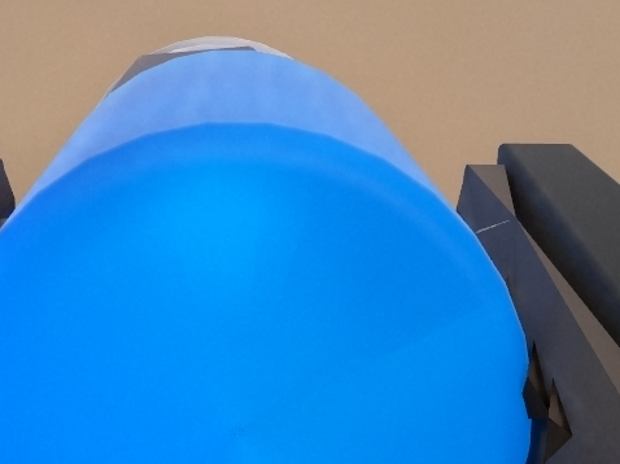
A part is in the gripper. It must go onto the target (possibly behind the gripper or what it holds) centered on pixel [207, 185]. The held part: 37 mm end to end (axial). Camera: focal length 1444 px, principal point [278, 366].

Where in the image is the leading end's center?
[233, 240]
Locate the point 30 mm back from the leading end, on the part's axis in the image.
[236, 378]
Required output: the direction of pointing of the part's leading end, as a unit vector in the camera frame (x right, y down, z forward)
[-0.03, -0.29, 0.96]
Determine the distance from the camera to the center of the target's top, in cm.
9.7 cm
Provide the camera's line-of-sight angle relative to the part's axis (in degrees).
12°
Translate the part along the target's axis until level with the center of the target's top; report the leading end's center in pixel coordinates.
[234, 236]
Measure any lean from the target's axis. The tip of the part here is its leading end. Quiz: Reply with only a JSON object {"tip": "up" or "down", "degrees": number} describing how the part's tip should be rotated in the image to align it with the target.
{"tip": "down", "degrees": 9}
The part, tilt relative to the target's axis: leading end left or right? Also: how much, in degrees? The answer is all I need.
Left, 1°
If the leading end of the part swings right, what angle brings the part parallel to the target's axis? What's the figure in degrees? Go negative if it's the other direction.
+1
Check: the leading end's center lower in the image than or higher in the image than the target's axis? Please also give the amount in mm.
Lower, 3.4 mm
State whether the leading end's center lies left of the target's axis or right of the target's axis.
Right
